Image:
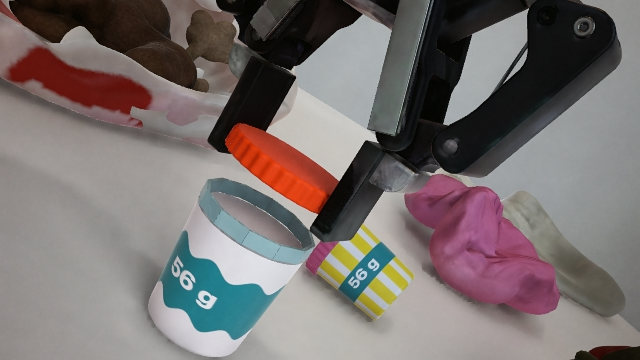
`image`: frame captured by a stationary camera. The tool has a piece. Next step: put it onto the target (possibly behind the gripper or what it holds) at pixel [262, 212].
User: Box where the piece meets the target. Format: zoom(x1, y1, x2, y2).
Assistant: zoom(180, 80, 420, 320)
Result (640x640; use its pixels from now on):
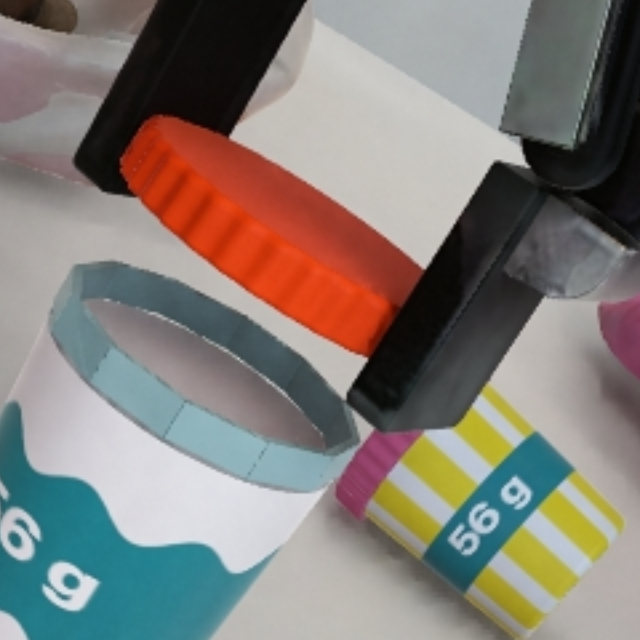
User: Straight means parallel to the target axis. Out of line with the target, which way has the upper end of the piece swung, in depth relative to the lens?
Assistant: Away from the lens
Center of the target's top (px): (218, 353)
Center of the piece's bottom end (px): (280, 265)
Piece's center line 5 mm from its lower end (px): (300, 235)
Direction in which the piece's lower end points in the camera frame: [-0.55, 0.82, 0.17]
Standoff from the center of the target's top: 14.1 mm
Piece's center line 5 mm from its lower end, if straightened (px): (299, 234)
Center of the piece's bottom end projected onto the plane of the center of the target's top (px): (228, 348)
